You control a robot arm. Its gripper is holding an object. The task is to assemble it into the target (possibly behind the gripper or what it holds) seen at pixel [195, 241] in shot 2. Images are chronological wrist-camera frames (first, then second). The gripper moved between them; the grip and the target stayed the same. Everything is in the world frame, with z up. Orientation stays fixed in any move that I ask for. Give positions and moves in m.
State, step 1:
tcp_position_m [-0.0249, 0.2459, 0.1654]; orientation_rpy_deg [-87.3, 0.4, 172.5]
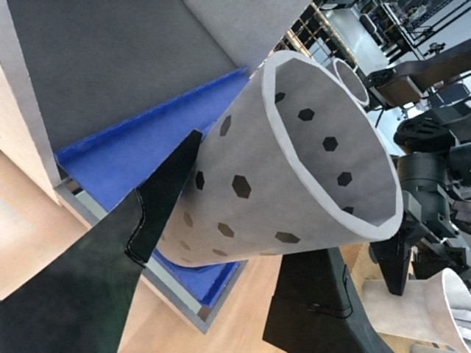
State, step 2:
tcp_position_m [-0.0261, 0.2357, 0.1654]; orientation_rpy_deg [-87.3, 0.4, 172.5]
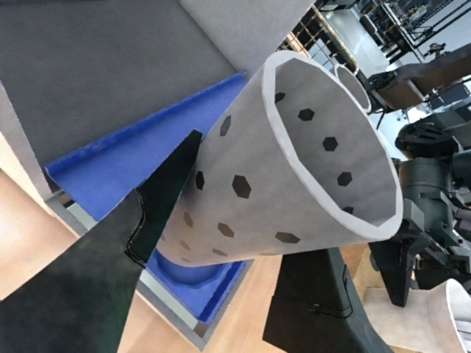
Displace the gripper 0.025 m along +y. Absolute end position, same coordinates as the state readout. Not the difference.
[-0.0261, 0.2607, 0.1654]

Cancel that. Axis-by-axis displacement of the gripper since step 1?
[-0.0012, -0.0102, 0.0000]

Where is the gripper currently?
[-0.0261, 0.2357, 0.1654]
